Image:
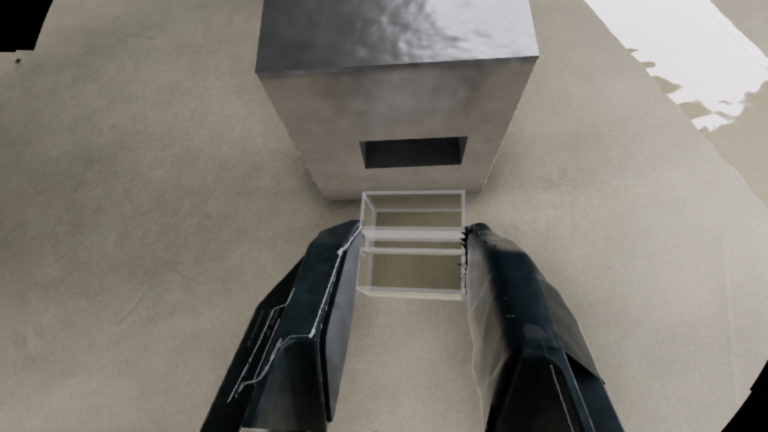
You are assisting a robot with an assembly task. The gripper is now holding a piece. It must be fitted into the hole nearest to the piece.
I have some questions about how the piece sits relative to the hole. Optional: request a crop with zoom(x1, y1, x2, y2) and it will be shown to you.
zoom(270, 130, 540, 400)
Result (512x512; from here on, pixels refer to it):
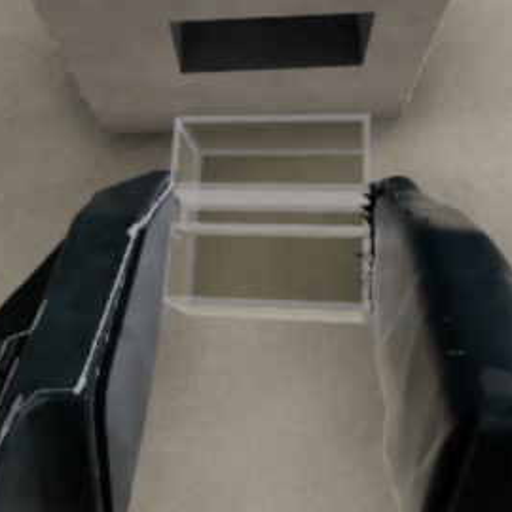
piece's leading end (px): (276, 133)
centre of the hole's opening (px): (271, 45)
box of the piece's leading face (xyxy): [175, 113, 370, 149]
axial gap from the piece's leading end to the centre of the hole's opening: 13.2 mm
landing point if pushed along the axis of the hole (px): (272, 58)
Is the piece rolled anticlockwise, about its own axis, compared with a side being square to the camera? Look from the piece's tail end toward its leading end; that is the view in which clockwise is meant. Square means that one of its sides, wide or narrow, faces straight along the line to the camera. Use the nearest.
yes
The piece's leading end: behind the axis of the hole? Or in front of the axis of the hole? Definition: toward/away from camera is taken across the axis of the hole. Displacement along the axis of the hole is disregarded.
behind
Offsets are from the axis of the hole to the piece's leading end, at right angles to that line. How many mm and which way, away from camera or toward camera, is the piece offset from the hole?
4.5 mm away from the camera.
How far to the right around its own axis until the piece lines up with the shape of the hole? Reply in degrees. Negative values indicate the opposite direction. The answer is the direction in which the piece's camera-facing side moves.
7.5
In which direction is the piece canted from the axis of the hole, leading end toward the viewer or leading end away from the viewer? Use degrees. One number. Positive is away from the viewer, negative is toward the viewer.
-1.6
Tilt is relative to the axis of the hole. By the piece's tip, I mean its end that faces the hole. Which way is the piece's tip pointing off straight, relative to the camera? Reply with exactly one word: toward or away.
toward
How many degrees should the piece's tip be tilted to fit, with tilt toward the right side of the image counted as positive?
-4.9°
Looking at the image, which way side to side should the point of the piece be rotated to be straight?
Left
